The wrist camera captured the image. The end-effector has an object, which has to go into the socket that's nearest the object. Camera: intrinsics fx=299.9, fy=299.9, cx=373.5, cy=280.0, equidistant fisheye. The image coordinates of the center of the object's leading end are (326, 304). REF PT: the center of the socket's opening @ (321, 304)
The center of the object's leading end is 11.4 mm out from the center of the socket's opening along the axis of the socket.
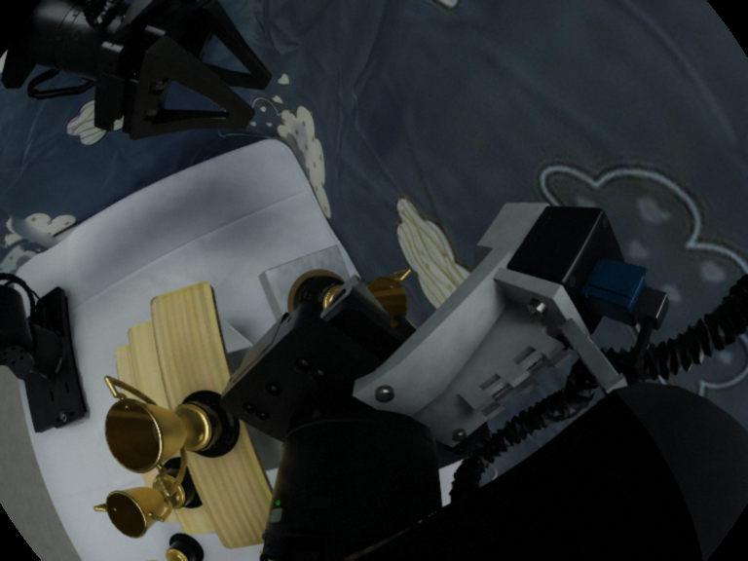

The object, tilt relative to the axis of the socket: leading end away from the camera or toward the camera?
Away
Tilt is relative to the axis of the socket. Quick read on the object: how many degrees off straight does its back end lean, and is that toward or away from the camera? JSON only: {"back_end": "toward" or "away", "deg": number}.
{"back_end": "toward", "deg": 3}
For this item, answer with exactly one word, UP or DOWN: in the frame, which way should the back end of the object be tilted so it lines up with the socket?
UP
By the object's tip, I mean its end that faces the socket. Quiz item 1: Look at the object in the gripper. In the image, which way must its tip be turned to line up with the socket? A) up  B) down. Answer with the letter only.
B
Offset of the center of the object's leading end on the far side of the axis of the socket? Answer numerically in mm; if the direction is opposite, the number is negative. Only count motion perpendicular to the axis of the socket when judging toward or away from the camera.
-0.1
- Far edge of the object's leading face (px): (352, 300)
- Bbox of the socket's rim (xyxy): [293, 275, 348, 334]
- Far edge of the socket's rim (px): (347, 300)
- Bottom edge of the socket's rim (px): (326, 333)
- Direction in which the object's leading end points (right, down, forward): [-0.49, 0.07, 0.87]
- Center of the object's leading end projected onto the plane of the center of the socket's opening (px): (321, 304)
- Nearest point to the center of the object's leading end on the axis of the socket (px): (326, 303)
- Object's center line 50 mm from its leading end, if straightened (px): (354, 300)
